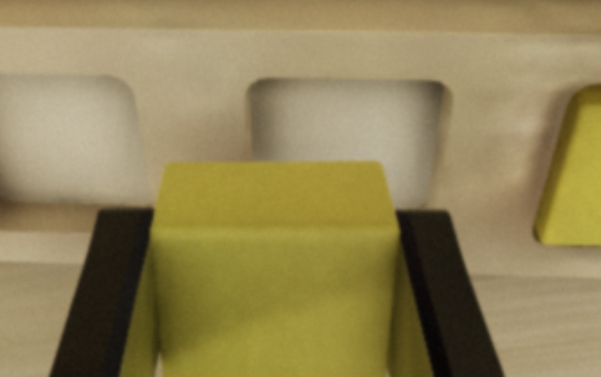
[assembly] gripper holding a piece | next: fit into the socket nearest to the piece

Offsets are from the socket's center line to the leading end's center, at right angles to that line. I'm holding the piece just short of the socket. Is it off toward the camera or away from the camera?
It's off toward the camera.

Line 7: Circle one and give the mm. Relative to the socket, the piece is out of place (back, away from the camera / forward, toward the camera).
Forward, toward the camera, 3 mm

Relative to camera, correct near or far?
Far

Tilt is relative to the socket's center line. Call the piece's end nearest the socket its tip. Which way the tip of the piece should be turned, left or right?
It should be turned to the right.

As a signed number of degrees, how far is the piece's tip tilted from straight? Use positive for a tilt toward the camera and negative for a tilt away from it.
-10.3°

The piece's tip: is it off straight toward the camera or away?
Away, by 10.3°.

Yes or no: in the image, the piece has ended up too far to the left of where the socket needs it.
Yes

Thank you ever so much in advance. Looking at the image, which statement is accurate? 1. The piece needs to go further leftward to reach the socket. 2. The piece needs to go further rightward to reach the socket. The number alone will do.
2
